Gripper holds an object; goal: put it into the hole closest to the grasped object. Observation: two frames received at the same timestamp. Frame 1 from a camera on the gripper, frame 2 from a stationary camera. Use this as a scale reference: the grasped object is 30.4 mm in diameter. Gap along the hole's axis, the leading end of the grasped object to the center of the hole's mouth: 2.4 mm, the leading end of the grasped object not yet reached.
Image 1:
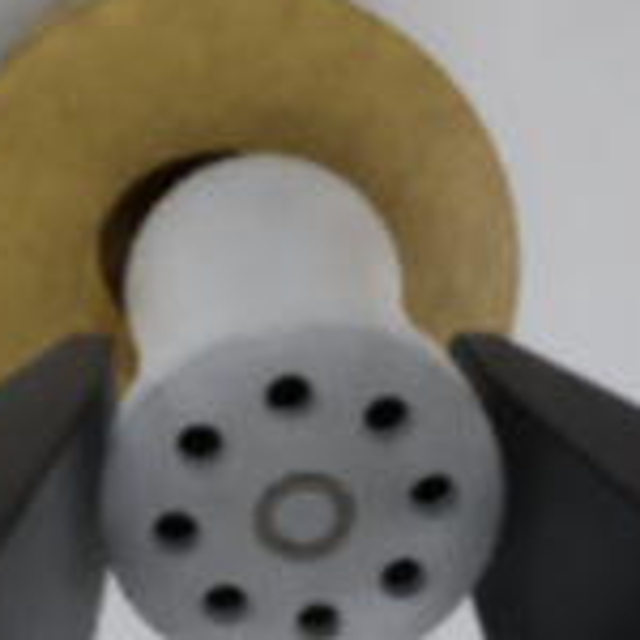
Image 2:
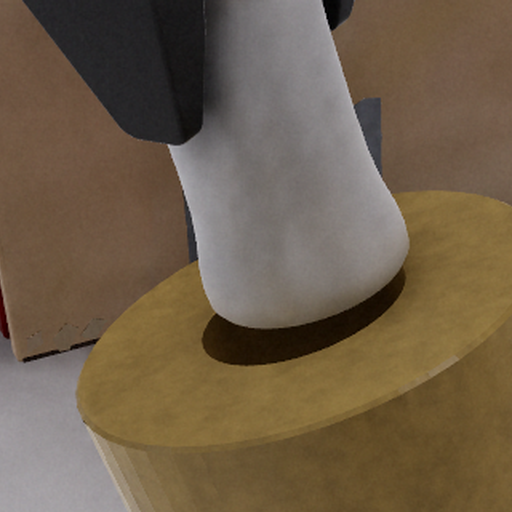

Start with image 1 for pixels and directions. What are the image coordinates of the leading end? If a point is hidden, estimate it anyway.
(261, 283)
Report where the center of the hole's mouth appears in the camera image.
(221, 285)
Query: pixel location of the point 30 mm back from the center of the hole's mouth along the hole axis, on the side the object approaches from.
(233, 365)
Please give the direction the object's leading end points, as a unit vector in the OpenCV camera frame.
[0.03, -0.21, 0.98]
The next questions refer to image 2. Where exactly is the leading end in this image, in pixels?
(311, 276)
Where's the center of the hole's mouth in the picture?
(303, 306)
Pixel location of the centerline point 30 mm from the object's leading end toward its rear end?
(246, 84)
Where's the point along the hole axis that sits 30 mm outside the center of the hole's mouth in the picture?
(229, 114)
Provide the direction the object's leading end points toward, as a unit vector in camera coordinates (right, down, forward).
[0.26, 0.78, 0.57]
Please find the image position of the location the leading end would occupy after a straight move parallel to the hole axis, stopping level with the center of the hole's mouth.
(316, 290)
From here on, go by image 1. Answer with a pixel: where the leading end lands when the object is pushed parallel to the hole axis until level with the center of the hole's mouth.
(260, 278)
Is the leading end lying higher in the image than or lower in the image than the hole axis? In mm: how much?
Higher, 1 mm
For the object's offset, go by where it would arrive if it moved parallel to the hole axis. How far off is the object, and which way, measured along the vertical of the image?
1 mm toward the top
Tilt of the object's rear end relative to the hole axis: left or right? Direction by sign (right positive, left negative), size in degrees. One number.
-1
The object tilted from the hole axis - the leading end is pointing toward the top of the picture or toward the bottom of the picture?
Up
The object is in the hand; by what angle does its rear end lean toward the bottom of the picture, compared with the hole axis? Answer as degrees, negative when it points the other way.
3
